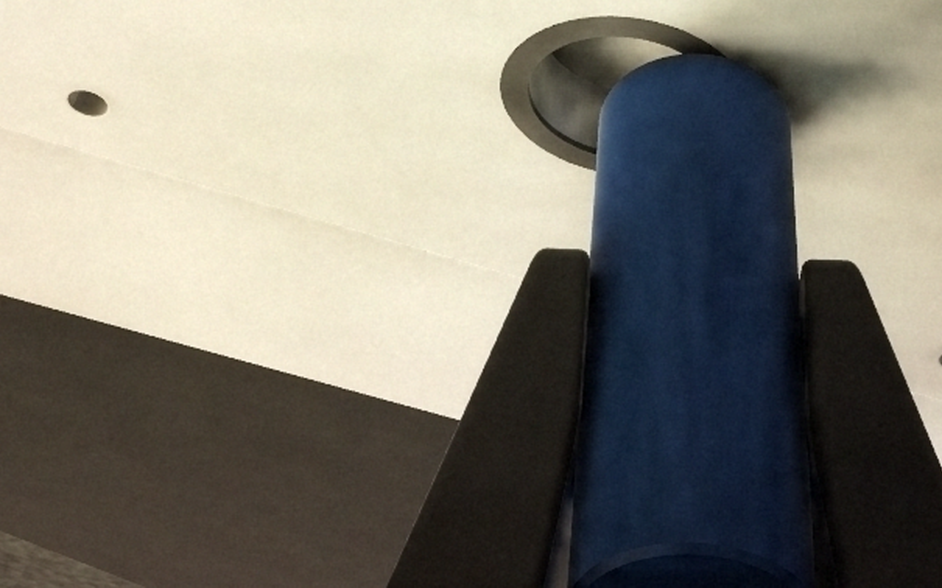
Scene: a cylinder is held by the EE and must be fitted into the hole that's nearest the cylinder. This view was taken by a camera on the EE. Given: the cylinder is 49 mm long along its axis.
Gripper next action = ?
Tilt the cylinder's back end 3 deg left and 10 deg farther from the camera, pivoting on its leading end. Move the cylinder 0.0063 m left and 0.0014 m farther from the camera. Then push it straight in.
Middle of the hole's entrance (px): [624, 100]
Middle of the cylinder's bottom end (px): [694, 123]
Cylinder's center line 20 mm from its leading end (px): [693, 294]
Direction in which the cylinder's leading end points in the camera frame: [0.05, -0.65, 0.76]
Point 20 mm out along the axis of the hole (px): [597, 292]
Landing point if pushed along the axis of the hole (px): [696, 99]
